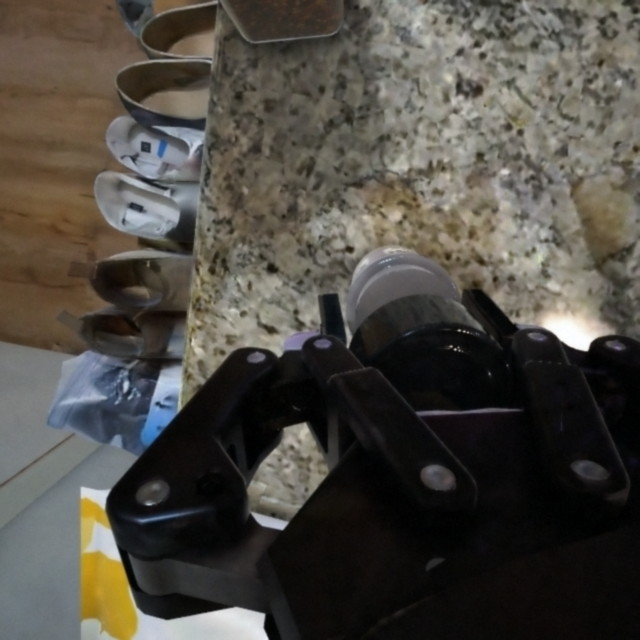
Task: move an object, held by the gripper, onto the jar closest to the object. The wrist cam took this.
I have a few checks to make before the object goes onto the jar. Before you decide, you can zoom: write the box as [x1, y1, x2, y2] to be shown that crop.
[290, 180, 550, 440]
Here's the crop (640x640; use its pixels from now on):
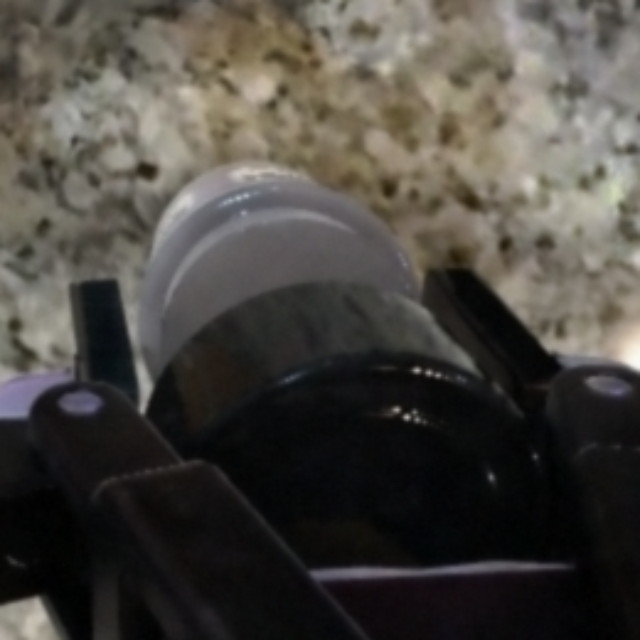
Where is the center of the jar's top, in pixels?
(289, 348)
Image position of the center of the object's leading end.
(310, 442)
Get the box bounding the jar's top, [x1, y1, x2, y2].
[159, 218, 422, 472]
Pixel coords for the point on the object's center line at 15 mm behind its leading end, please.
(341, 504)
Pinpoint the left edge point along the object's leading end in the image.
(138, 449)
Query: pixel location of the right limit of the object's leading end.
(480, 434)
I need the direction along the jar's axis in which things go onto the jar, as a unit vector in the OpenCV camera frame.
[0.10, -0.20, 0.97]
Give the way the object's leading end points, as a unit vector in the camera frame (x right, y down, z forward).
[-0.05, -0.41, 0.91]
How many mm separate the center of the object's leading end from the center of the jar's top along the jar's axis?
Hard to tell from nearly end-on: roughly 17 to 35 mm. A look from the side would help.
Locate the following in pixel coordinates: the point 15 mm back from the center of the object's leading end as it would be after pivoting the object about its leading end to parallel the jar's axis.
(324, 478)
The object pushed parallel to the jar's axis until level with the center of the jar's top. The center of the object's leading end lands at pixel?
(292, 395)
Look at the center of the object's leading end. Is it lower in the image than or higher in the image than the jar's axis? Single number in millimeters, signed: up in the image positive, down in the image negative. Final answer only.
-7.3
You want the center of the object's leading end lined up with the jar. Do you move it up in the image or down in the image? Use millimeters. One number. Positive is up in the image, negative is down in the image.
+7.3
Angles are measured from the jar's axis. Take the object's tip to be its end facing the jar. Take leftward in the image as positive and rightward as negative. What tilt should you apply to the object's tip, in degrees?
-8.1°
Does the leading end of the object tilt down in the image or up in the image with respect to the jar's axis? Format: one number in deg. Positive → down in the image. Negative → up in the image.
-12.6
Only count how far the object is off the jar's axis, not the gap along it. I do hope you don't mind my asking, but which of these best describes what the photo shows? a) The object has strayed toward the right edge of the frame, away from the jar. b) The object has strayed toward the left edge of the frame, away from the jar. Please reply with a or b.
a
